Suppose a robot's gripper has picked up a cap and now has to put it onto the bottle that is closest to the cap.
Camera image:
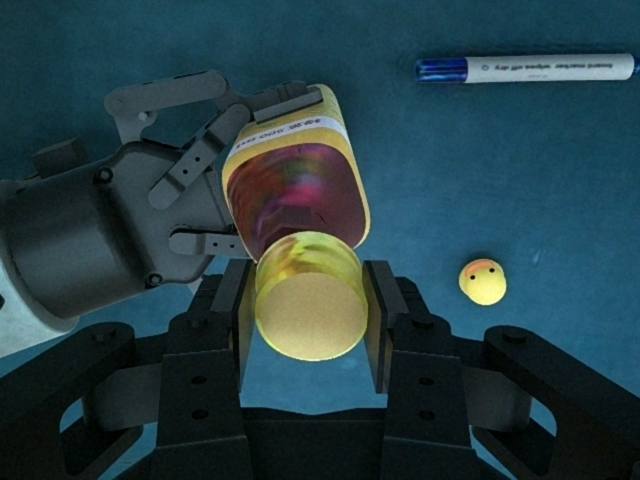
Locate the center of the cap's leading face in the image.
(309, 279)

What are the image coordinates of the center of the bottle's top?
(292, 256)

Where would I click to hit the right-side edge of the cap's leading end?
(362, 280)

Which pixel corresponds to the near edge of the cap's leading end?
(311, 229)

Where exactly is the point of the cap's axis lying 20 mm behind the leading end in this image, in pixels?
(310, 312)

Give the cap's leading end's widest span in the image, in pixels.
107 px

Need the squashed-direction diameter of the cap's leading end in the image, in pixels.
93 px

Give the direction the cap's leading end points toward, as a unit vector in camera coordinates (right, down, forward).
[-0.03, -0.40, 0.92]

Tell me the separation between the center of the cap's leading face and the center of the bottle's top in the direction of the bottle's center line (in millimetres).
29.1 mm

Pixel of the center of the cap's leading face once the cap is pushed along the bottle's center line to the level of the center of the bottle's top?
(309, 240)

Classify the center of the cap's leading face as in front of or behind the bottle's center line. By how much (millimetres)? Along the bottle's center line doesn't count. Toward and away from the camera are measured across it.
in front, 6.6 mm

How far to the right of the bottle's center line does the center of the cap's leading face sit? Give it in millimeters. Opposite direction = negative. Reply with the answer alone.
5.8

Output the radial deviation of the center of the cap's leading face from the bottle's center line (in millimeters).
8.8 mm
